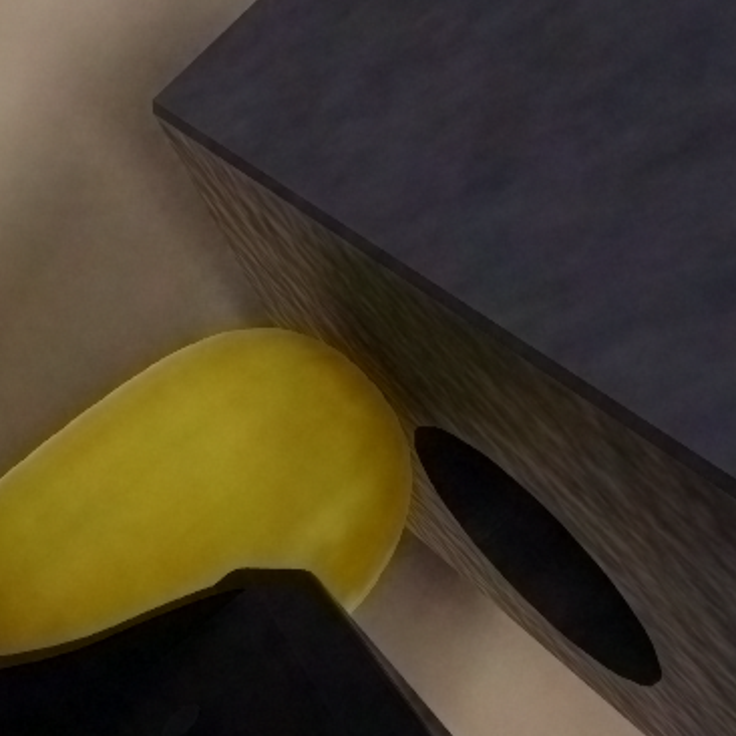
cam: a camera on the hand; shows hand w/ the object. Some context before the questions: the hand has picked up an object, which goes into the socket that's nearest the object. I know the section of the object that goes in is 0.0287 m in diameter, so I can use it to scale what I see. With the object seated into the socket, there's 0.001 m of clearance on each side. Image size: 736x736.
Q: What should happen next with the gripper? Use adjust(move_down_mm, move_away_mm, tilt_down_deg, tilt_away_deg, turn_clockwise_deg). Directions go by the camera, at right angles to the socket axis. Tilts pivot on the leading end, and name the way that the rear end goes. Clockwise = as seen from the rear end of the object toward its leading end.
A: adjust(21.3, 1.2, -1, 4, 0)
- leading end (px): (364, 385)
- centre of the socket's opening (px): (530, 556)
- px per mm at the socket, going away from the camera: 2.8
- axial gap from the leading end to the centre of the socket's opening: 0.001 m
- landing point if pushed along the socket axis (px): (374, 377)
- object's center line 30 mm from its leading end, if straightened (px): (111, 604)
